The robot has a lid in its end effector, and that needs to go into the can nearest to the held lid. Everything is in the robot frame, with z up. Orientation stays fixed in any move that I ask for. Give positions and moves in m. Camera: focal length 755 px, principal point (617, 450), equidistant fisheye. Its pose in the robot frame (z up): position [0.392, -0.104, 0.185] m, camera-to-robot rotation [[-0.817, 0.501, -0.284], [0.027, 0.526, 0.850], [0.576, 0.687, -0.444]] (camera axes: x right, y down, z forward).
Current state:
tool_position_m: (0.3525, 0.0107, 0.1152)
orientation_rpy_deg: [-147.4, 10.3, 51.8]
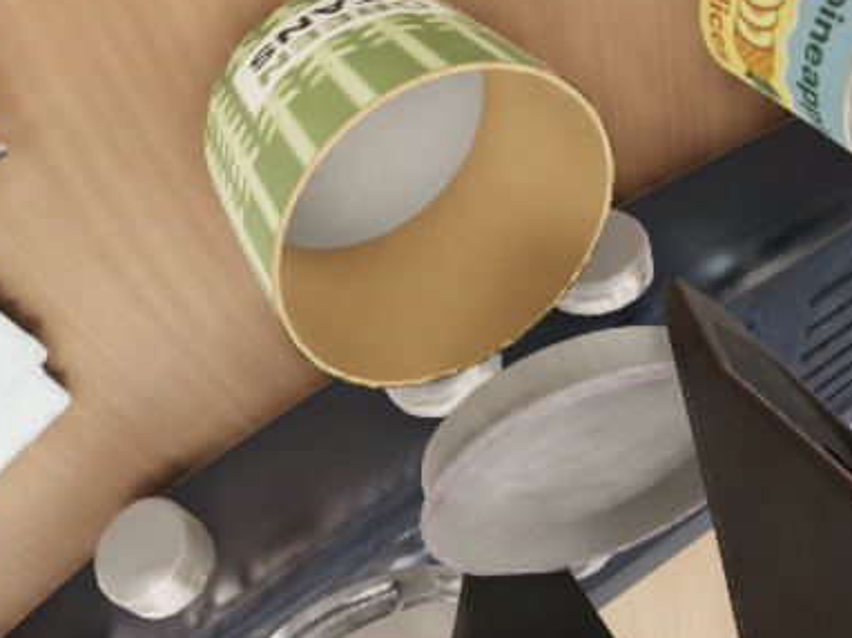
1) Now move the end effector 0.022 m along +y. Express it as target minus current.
(0.0000, 0.0220, 0.0000)
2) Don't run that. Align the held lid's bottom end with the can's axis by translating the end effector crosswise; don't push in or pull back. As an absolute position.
(0.3573, -0.0208, 0.1152)
